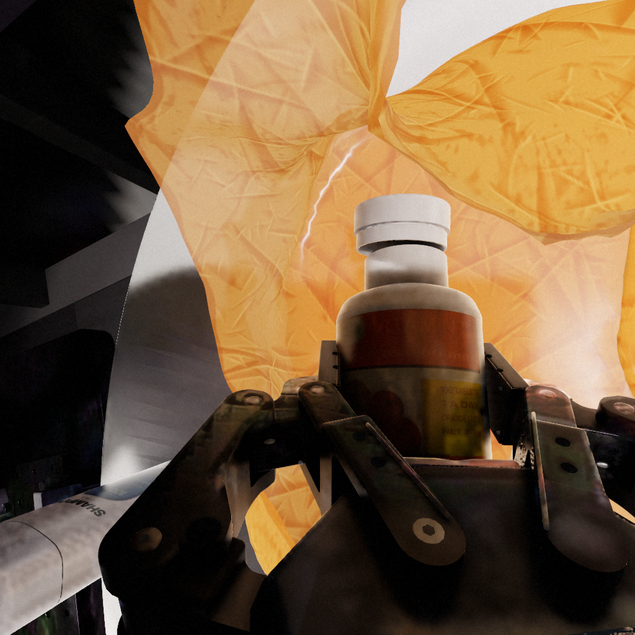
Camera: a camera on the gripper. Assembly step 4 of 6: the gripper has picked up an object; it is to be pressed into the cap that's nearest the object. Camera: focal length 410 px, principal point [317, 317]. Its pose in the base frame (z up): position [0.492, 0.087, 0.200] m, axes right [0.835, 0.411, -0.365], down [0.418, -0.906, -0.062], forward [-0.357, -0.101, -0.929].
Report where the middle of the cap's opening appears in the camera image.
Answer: [400, 250]
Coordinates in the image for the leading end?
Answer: [404, 261]
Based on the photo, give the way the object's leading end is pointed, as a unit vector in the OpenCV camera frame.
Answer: [0.03, -0.96, 0.27]
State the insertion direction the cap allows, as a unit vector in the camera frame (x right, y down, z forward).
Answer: [0.03, -1.00, 0.05]
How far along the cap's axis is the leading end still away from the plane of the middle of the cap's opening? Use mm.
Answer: 6 mm
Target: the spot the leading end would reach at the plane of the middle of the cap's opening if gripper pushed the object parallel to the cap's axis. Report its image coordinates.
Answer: [405, 247]
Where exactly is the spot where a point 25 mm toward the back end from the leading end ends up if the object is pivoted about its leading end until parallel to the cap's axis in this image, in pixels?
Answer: [403, 323]
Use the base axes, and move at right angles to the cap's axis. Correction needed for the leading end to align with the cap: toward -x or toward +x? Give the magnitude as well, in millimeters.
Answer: -x, 2 mm
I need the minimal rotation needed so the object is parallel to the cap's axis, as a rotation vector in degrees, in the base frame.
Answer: [10, 5, -4]
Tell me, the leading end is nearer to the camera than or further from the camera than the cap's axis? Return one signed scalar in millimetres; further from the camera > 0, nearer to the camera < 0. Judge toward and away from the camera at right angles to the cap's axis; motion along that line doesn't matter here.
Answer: -4
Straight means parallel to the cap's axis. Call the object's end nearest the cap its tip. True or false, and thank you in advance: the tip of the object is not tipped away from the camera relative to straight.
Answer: False
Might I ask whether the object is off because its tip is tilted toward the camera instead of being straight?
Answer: No
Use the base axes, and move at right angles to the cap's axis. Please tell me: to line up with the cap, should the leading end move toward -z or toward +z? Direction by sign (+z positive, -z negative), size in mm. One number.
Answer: -4
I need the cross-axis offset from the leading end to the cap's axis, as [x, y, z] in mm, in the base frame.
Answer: [-2.4, -1.1, -4.1]
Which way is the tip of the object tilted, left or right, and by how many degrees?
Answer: Left, 2 degrees
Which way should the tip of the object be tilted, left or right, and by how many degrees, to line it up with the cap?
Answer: Right, 2 degrees
